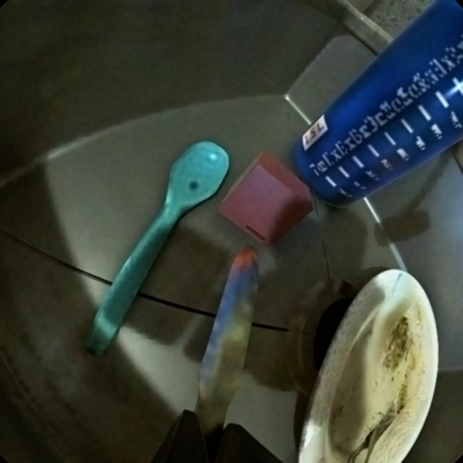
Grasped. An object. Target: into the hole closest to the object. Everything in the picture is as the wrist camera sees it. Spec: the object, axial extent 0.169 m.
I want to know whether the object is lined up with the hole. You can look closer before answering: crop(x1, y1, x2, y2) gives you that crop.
crop(190, 220, 300, 330)
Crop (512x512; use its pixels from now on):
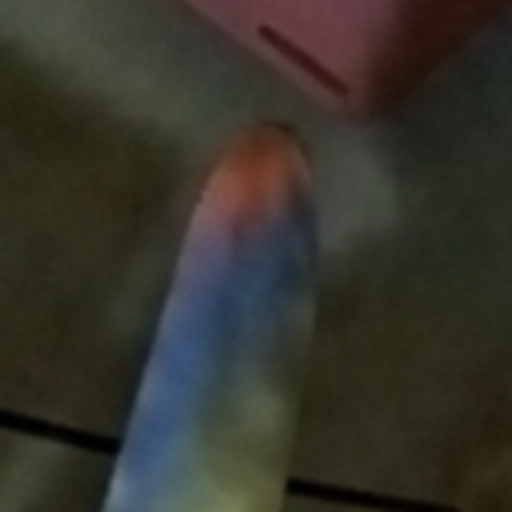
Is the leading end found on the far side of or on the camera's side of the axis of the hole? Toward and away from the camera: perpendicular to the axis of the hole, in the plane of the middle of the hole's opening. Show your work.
Leading end at (283, 135), hole at (304, 61)
Gap along the axis ≈ 12.7 mm
Pushed straight in, it lands at (298, 77)
Its miss has a component of 16.7 px away from the camera
Scale that way ≈ 5.89 px/mm
Offset = 16.7 / 5.89 = 2.8 mm
Answer: Far side
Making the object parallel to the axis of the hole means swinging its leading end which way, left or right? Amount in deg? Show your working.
Leading end at (283, 135)
30 mm back along its center line: (241, 313)
If it were straight, that would be at (237, 312)
The difference has a component of 4.1 px right
At about 9.42 px/mm, that's 4.1 / 9.42 = 0.4 mm
Its tail end leans asin(0.4 / 30) = 1° that way, so its leading end points left
Answer: Right, 1°
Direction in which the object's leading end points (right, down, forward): [0.21, -0.57, 0.79]
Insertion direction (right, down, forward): [0.23, -0.57, 0.79]
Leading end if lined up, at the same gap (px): (289, 119)
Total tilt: 1°
